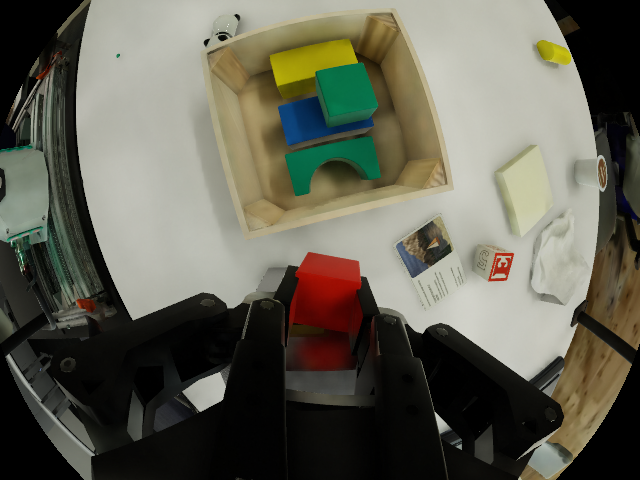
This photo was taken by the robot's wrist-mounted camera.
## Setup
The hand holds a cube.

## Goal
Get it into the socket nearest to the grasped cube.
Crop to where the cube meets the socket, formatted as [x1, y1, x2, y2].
[190, 190, 420, 420]
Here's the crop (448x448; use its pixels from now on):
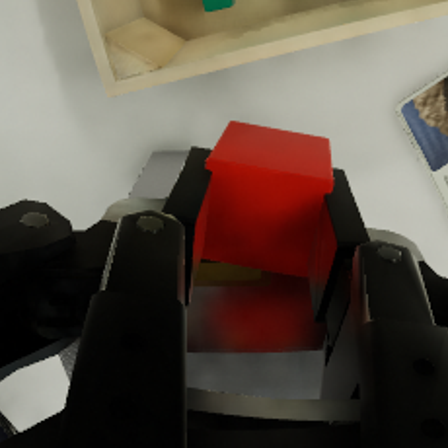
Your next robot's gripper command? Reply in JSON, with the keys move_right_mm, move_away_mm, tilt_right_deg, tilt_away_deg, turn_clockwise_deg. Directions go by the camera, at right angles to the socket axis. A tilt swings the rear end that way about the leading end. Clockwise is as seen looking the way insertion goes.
{"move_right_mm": -14.6, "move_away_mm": 4.7, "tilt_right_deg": -10, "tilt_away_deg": 1, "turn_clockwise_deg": -7}
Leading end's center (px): x=258, y=238
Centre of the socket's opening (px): x=208, y=247
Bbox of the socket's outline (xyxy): [147, 219, 261, 280]
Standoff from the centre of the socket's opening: 5.4 mm
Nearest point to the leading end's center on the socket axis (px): x=207, y=232
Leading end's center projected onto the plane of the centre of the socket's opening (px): x=259, y=254
